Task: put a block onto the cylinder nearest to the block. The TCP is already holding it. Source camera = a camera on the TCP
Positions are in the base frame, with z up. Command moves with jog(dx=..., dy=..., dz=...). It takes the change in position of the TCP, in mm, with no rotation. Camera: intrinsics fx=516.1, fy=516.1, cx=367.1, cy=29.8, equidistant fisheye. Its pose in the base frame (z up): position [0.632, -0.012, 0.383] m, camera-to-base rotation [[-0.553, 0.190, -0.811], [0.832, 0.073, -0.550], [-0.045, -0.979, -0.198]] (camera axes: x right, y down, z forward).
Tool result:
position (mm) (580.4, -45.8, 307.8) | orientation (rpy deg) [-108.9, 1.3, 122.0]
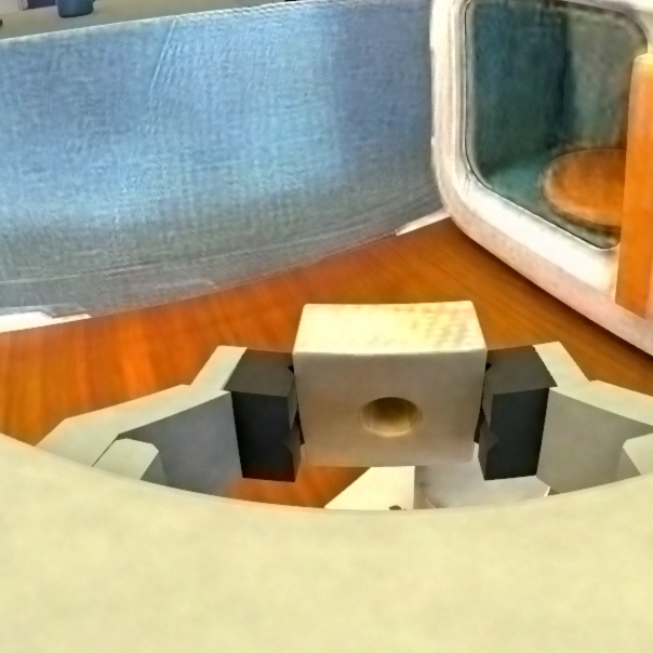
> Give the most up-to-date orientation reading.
[-108.9, 1.3, 122.0]
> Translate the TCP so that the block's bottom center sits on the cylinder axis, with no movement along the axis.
jog(dx=-10.4, dy=16.4, dz=0.0)
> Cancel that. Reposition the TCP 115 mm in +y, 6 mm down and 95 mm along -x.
jog(dx=-95.0, dy=115.0, dz=-6.0)
